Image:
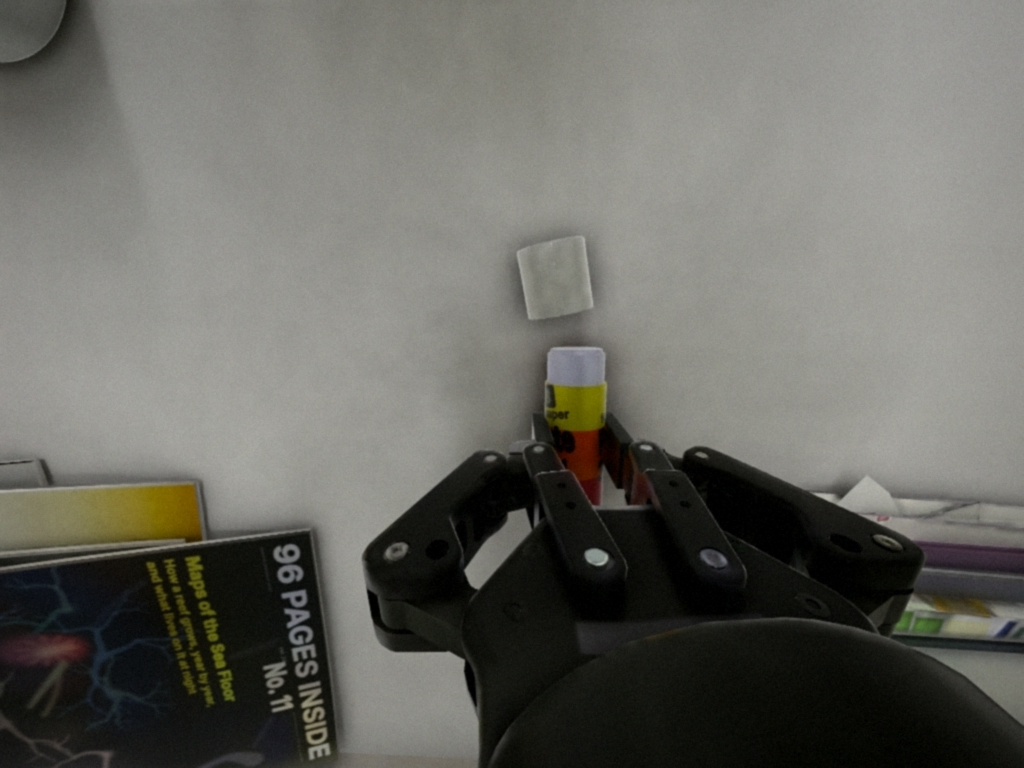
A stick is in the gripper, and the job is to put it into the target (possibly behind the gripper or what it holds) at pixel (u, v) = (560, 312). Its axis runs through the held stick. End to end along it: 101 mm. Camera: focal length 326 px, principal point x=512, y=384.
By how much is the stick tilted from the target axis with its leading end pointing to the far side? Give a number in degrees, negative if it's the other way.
7.4
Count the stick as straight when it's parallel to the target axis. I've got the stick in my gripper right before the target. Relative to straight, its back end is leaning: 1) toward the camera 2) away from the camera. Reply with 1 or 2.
1
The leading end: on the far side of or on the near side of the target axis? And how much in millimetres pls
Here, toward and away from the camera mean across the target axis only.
Hard to tell from this view: probably between 11.0 mm to the near side and 8.0 mm to the far side. I'd look again from closer, or from another side.
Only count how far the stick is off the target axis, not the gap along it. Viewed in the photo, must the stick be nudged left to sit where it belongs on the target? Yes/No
Yes
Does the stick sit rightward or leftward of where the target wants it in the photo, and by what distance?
Rightward, 4.6 mm
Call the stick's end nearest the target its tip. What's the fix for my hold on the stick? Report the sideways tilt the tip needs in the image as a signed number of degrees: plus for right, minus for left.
-9.7°
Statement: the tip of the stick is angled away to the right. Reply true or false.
true
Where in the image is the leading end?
x=576, y=348
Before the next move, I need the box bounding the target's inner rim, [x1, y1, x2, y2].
[531, 306, 591, 319]
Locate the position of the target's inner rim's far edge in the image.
x=560, y=309
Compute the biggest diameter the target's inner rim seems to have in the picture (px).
61 px
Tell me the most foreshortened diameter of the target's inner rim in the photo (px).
6 px
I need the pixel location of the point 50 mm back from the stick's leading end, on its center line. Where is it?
x=573, y=448
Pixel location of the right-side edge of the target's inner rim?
x=591, y=306
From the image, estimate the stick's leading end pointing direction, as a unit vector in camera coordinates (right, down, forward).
[-0.01, -0.98, -0.18]
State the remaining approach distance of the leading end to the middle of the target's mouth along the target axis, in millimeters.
18.2 mm
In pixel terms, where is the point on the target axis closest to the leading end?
x=566, y=351
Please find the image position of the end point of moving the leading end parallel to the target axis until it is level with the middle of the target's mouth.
x=570, y=309
